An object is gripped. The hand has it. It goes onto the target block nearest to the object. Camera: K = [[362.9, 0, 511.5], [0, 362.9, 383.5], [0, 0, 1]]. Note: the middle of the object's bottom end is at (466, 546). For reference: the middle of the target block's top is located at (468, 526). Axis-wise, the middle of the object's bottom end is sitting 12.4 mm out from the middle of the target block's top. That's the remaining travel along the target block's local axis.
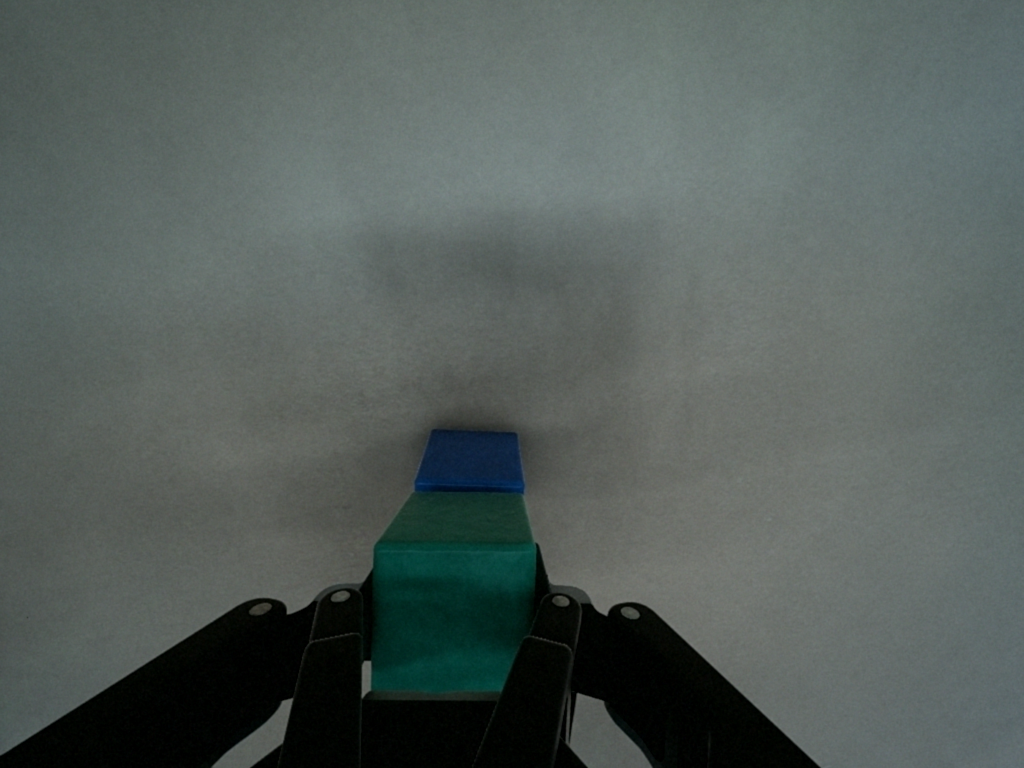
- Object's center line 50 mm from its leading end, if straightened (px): (455, 671)
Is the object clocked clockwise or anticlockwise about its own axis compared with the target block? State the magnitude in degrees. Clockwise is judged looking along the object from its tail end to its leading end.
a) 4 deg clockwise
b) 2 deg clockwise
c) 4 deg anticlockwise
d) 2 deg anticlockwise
d
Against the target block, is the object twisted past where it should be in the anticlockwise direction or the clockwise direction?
anticlockwise
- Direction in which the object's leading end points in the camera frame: [-0.05, -0.03, 1.00]
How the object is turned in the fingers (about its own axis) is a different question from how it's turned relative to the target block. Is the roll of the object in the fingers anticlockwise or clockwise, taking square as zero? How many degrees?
Anticlockwise, 1 deg
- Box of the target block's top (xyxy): [413, 481, 525, 565]
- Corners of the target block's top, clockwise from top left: (413, 481), (525, 485), (516, 565), (415, 564)
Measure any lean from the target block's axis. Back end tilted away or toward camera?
toward
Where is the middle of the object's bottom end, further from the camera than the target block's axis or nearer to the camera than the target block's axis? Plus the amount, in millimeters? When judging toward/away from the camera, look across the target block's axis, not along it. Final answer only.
0 mm
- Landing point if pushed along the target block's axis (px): (467, 526)
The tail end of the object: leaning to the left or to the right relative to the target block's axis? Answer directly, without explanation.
Left
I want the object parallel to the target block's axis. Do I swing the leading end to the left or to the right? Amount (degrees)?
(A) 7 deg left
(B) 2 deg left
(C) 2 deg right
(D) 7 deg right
B
